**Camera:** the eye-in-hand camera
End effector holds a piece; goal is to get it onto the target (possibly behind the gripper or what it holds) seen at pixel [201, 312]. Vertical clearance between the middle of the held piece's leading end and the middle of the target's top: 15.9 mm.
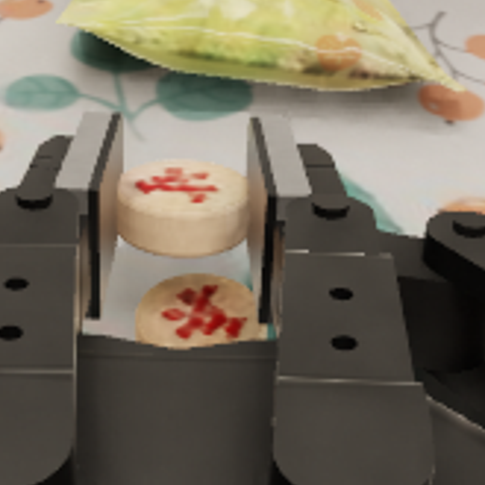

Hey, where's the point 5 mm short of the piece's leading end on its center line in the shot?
(183, 205)

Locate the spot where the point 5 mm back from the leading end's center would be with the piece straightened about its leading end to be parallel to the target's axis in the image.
(183, 207)

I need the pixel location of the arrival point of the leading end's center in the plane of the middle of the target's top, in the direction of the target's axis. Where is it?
(180, 293)

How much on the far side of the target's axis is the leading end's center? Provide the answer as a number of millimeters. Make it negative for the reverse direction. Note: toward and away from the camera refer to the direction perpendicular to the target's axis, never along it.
+5

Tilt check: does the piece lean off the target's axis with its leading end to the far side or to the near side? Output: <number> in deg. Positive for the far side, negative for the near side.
-12

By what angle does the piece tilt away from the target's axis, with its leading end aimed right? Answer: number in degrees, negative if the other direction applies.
+1
